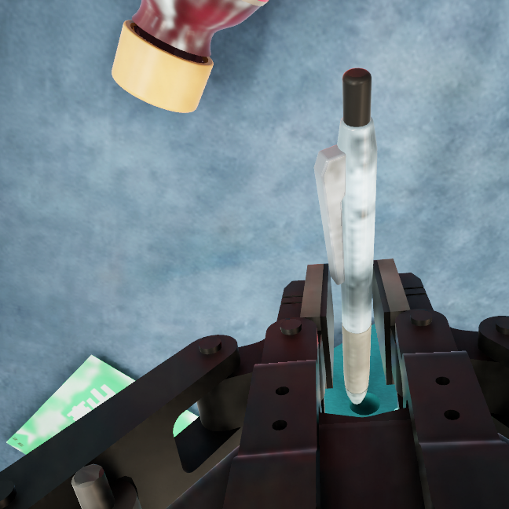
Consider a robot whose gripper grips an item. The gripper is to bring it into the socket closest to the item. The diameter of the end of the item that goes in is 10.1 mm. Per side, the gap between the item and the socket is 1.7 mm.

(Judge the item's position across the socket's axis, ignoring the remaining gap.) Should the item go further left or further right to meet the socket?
right
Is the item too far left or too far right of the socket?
left
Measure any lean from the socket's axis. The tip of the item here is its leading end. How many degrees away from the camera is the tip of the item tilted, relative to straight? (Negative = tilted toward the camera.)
16°
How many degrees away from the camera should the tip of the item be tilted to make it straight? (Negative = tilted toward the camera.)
-16°
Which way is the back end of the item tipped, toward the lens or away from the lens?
Toward the lens
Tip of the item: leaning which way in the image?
Left
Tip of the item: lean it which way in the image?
Right
